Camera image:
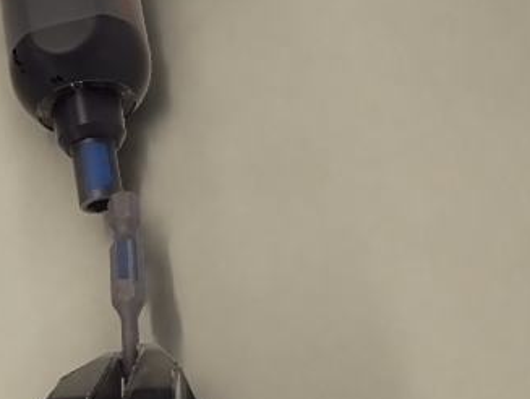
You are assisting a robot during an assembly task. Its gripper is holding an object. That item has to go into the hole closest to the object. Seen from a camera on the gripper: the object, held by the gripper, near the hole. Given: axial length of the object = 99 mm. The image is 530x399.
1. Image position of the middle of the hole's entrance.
[102, 205]

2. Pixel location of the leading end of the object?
[123, 197]

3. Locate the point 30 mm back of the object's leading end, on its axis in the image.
[129, 324]

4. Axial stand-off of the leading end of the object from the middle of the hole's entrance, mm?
0.8 mm

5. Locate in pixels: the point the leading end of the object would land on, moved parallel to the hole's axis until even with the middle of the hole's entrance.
[122, 193]

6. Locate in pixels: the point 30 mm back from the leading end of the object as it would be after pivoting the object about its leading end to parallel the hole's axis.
[145, 330]

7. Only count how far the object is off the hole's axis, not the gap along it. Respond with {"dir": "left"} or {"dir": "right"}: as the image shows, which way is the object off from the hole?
{"dir": "right"}

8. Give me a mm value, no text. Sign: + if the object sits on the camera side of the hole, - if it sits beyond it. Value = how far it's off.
4.9

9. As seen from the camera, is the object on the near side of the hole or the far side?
near

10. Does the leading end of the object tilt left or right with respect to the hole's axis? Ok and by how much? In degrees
right, 6°

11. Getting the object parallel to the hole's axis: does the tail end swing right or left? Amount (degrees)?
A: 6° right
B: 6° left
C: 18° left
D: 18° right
A

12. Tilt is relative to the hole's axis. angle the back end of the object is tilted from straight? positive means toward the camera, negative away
+12°

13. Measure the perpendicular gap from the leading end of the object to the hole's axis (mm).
7.0 mm

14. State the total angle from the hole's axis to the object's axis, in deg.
13°
